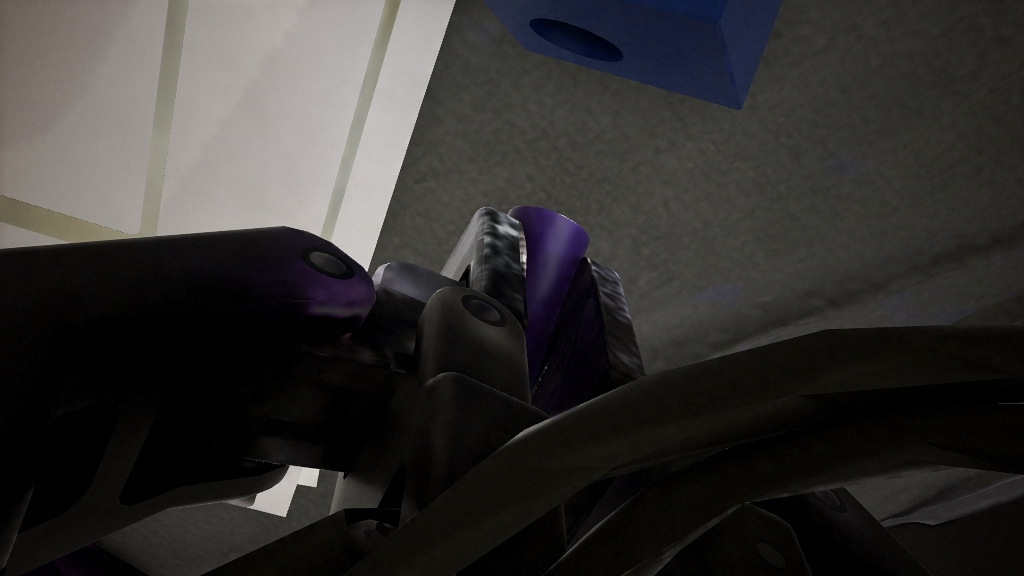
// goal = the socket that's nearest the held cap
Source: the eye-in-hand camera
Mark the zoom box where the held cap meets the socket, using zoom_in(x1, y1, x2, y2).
zoom_in(440, 0, 830, 390)
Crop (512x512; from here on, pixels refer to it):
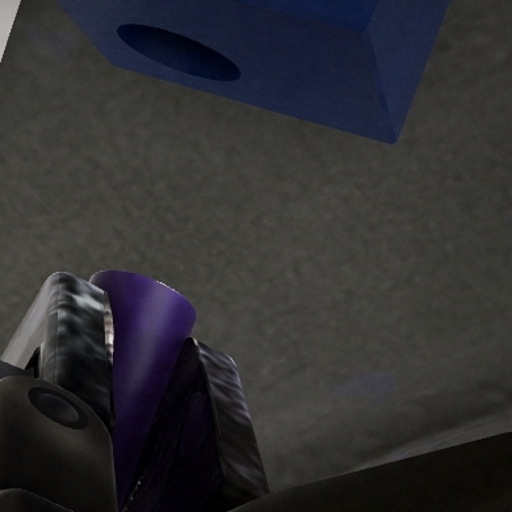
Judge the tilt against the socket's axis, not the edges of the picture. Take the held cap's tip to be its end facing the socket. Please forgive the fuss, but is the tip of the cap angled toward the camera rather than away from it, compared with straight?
No
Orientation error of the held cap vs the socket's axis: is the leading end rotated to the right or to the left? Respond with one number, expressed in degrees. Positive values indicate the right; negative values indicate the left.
+1
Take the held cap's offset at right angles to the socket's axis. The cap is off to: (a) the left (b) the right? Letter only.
b
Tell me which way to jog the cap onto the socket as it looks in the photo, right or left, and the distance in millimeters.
Left, 6.7 millimeters
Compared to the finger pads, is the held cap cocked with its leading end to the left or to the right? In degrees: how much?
0°
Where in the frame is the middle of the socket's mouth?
[178, 53]
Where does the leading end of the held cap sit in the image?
[143, 297]
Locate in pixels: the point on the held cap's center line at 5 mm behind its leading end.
[130, 332]
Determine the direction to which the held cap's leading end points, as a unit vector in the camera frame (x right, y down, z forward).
[0.36, -0.89, 0.29]
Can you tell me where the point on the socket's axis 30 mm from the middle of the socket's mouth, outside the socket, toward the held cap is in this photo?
[97, 272]
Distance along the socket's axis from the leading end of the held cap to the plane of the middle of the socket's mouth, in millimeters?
31.0 mm
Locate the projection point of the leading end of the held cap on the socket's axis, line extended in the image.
[94, 280]
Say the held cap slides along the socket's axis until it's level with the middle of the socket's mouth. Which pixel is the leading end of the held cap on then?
[229, 68]
